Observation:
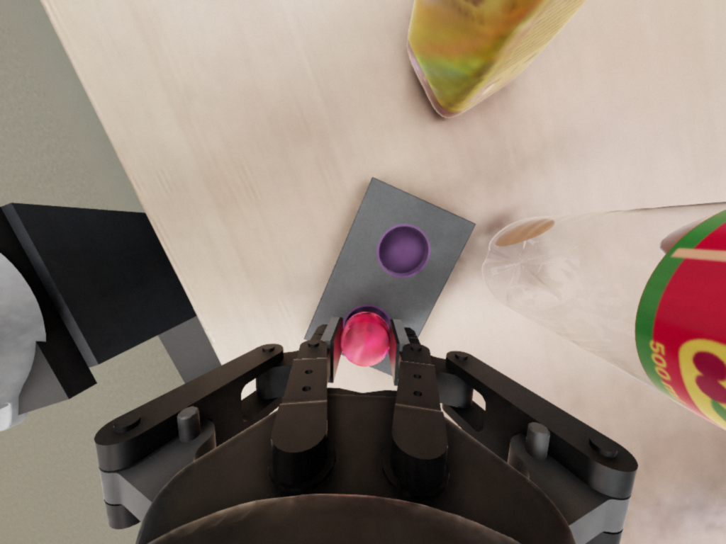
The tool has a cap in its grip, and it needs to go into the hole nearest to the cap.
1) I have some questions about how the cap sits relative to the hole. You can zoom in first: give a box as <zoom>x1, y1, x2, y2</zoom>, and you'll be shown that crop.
<zoom>320, 270, 420, 370</zoom>
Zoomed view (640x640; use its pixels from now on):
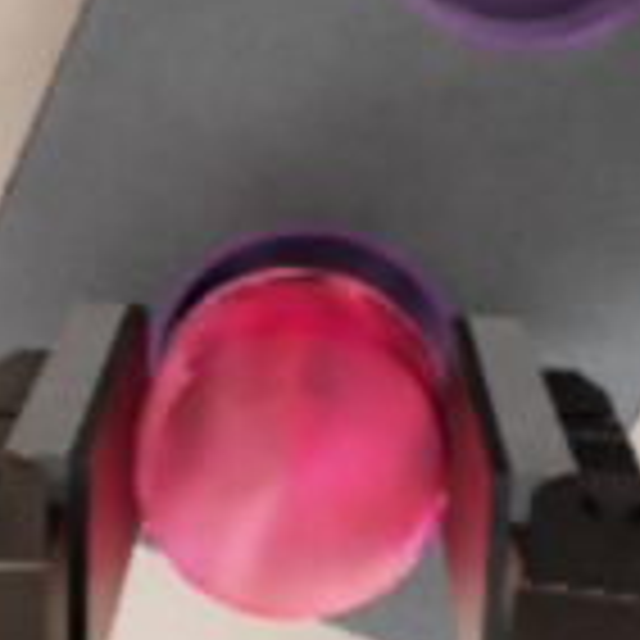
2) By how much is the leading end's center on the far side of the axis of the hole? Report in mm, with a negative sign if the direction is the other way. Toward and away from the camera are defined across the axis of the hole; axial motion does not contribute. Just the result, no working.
-2.0
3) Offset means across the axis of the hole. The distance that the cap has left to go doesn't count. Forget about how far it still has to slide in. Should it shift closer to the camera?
No
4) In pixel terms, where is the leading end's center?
(295, 412)
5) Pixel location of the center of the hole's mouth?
(304, 379)
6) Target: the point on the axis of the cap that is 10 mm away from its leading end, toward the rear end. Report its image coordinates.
(292, 449)
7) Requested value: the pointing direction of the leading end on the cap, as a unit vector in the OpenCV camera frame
[0.04, -0.11, 0.99]
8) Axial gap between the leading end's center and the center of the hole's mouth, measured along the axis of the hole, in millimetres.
13.7 mm
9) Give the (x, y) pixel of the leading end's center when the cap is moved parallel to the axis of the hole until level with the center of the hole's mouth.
(297, 361)
